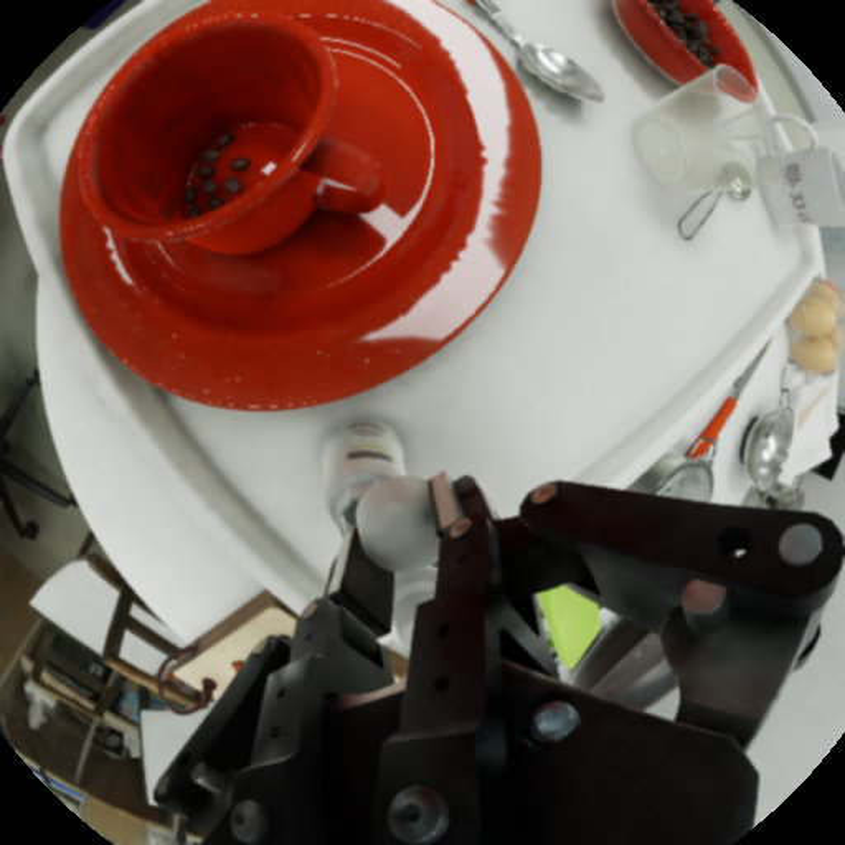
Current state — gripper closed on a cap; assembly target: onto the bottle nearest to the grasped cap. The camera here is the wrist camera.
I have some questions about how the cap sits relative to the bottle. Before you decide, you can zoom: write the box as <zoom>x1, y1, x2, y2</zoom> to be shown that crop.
<zoom>280, 400, 490, 610</zoom>
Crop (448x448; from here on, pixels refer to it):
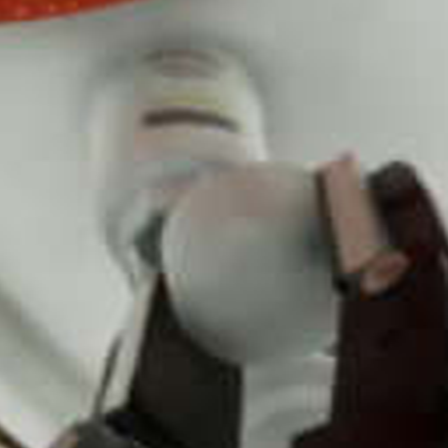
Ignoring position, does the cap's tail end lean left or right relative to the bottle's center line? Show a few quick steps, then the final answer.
Leading end at (261, 246)
10 mm back along its center line: (267, 285)
If it were straight, that would be at (271, 280)
The difference has a component of 3.9 px left
At about 6.61 px/mm, that's 3.9 / 6.61 = 0.6 mm
Its tail end leans asin(0.6 / 10) = 3° that way, so its leading end points right
=> Left
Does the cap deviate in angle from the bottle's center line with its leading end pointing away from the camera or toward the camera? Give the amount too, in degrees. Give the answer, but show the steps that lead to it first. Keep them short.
If it were straight, the cap would be seen about 33° from end-on
It's seen about 37° from end-on
Its tail end leans 37 - 33 = 4° away from the camera, so its leading end points toward the camera
=> Toward, 4°
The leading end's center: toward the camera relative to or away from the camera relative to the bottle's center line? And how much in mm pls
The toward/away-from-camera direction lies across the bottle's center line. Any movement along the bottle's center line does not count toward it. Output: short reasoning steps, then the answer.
Leading end at (261, 246), bottle at (192, 261)
Gap along the axis ≈ 10.9 mm
Pushed straight on, it lands at (251, 213)
Its miss has a component of 35.8 px toward the camera
Scale that way ≈ 4.76 px/mm
Offset = 35.8 / 4.76 = 7.5 mm
=> Toward, 7.5 mm
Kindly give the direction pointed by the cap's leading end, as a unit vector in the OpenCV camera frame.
[-0.15, -0.38, 0.91]
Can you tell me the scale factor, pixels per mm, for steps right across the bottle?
5.6
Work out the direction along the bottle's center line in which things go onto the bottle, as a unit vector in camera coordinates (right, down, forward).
[-0.20, -0.30, 0.93]
